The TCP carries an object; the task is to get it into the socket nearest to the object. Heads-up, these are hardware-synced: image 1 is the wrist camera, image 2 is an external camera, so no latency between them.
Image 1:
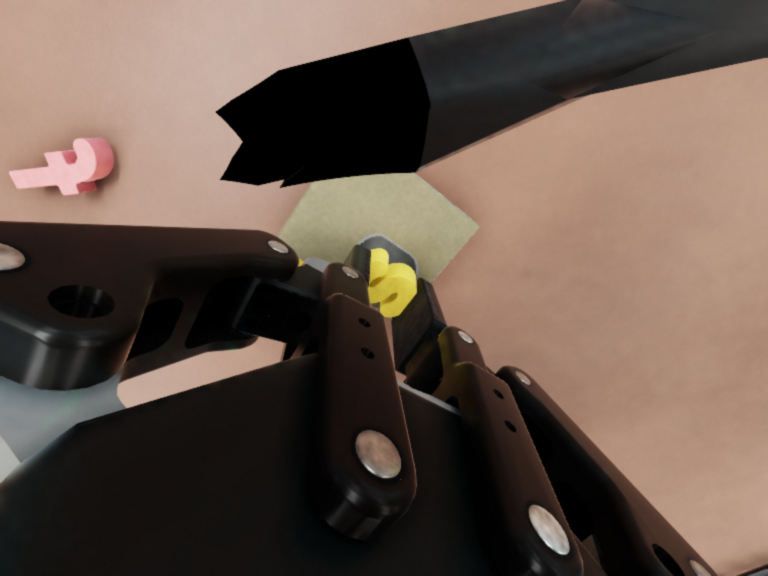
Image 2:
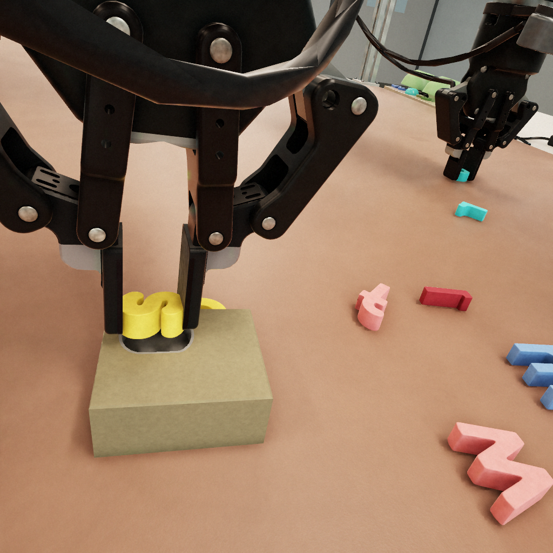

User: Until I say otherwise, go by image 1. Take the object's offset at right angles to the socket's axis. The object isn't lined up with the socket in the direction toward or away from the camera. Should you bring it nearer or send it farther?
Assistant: Nearer
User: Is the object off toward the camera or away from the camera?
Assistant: away from the camera
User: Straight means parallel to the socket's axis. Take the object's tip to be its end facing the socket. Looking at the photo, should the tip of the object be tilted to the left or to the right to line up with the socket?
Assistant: To the left.
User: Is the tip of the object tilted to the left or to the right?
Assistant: The tip is tilted to the right.
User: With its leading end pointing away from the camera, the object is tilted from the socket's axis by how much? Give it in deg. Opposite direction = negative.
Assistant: -7
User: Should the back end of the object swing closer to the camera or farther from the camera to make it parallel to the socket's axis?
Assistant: closer
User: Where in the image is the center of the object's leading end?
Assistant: (384, 276)
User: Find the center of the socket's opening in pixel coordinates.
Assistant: (383, 267)
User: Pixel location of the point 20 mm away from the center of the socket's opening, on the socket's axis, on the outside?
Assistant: (385, 288)
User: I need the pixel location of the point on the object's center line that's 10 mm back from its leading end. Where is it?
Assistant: (383, 289)
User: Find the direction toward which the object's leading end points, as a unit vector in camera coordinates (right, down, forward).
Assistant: [0.04, -0.52, 0.85]
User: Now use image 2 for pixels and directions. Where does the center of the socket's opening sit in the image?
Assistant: (157, 334)
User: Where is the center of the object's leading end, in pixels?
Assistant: (152, 325)
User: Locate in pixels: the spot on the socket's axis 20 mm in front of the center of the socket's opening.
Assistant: (157, 293)
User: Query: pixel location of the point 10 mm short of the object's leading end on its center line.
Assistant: (152, 303)
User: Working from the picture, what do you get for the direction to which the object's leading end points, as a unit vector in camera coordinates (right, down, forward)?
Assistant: [-0.11, 0.91, 0.40]
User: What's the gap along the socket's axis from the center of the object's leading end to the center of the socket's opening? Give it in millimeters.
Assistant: 2.6 mm
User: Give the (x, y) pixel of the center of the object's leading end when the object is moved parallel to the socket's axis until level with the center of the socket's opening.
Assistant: (152, 331)
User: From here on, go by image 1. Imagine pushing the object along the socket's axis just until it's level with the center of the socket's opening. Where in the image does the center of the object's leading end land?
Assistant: (384, 273)
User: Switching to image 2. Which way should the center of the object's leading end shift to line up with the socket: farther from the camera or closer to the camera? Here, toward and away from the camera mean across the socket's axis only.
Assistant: closer
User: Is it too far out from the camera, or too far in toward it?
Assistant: Too far out from the camera, 2.0 mm.
